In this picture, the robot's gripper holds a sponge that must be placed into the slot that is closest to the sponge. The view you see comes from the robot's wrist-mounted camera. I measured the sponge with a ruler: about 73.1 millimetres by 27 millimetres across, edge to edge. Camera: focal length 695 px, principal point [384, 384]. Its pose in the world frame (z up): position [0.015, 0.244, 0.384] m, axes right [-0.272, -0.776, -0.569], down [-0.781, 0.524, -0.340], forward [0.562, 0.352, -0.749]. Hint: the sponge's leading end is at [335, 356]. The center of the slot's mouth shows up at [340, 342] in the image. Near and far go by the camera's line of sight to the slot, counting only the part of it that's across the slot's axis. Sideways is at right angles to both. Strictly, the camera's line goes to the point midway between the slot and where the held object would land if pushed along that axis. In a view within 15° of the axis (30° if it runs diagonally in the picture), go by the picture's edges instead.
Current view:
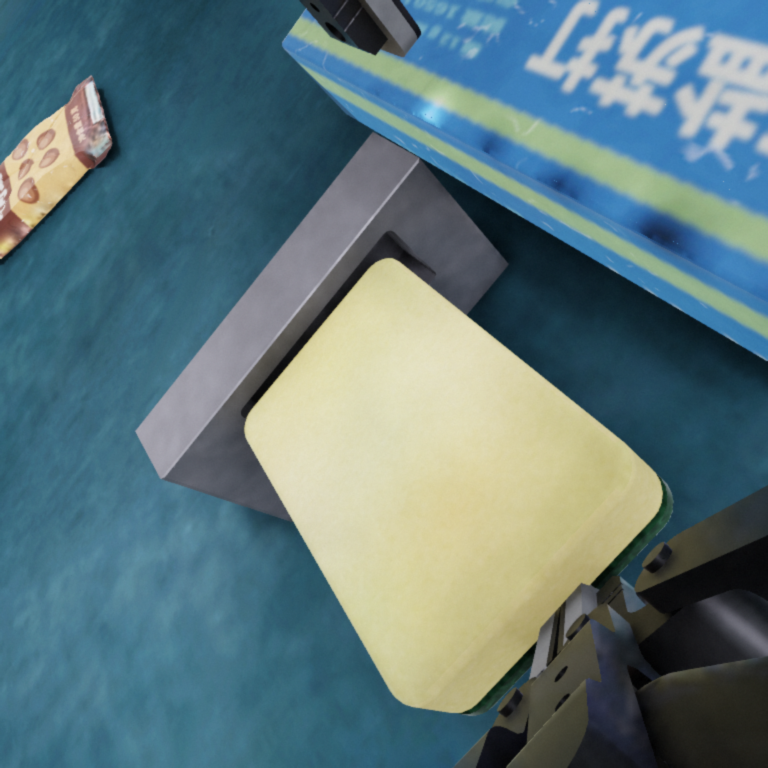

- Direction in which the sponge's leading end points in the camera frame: [-0.47, -0.52, 0.72]
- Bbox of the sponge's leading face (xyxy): [242, 256, 424, 445]
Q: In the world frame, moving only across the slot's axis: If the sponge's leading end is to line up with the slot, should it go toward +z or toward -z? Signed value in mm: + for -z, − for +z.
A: 1.5
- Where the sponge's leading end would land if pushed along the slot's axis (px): [329, 350]
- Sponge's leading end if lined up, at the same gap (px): [346, 347]
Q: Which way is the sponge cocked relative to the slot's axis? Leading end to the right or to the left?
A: Right
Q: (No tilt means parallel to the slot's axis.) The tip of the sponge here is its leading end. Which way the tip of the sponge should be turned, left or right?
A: It should be turned to the left.
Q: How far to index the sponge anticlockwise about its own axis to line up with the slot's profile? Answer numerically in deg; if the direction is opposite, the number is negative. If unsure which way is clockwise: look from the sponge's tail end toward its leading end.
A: 0
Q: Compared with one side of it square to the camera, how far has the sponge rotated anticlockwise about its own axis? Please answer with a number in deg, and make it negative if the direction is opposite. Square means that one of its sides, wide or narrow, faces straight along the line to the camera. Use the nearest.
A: 12
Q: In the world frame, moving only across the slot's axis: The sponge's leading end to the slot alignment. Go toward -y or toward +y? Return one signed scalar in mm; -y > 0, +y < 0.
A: 4.1
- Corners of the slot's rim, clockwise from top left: [389, 227], [437, 274], [298, 442], [237, 414]
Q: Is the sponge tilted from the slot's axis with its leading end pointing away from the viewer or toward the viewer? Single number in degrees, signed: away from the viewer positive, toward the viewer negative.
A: 5
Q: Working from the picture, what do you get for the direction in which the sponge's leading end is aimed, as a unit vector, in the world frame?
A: [0.93, 0.35, -0.09]
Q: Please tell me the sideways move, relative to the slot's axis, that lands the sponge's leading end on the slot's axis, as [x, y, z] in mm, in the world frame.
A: [1.7, -4.1, -1.5]
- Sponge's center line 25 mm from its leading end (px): [369, 396]
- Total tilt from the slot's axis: 6 degrees
